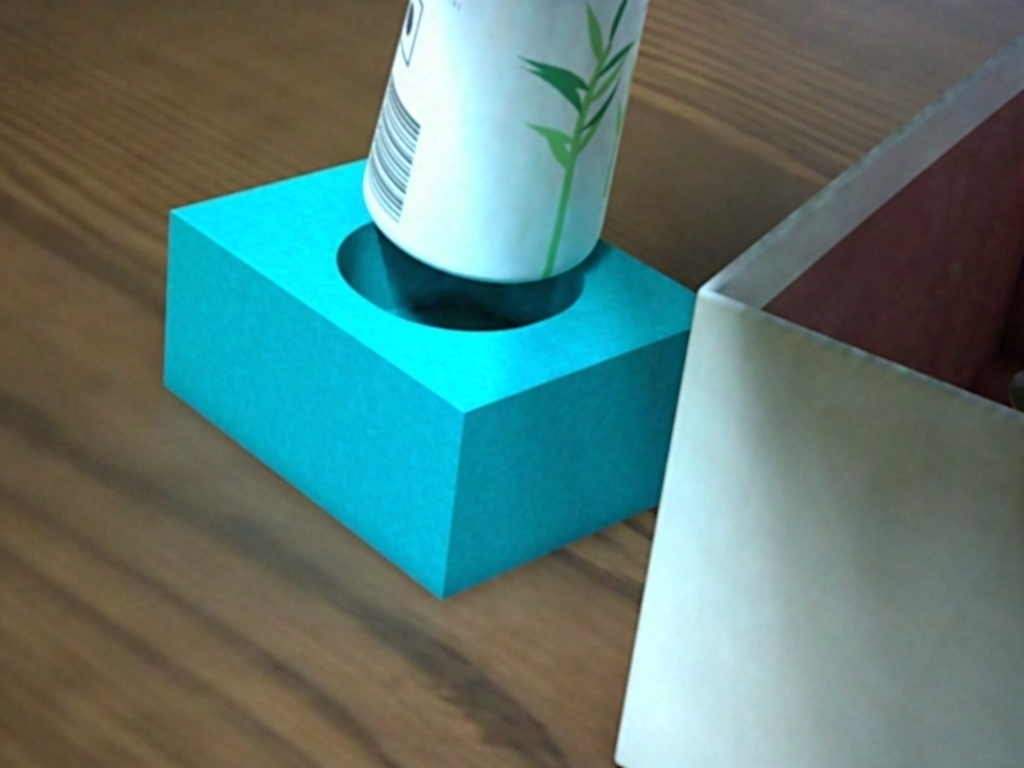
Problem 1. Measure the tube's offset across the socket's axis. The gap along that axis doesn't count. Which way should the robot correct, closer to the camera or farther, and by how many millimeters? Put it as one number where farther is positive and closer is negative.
-11.4 mm

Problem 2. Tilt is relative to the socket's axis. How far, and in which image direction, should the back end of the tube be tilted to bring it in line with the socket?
5° to the left

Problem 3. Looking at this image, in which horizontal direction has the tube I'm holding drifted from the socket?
To the right.

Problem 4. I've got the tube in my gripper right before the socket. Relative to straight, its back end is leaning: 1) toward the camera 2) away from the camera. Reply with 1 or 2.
1

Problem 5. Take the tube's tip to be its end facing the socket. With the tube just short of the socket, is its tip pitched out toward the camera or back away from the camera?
Back away from the camera

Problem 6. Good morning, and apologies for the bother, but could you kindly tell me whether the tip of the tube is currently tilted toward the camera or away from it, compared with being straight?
Away
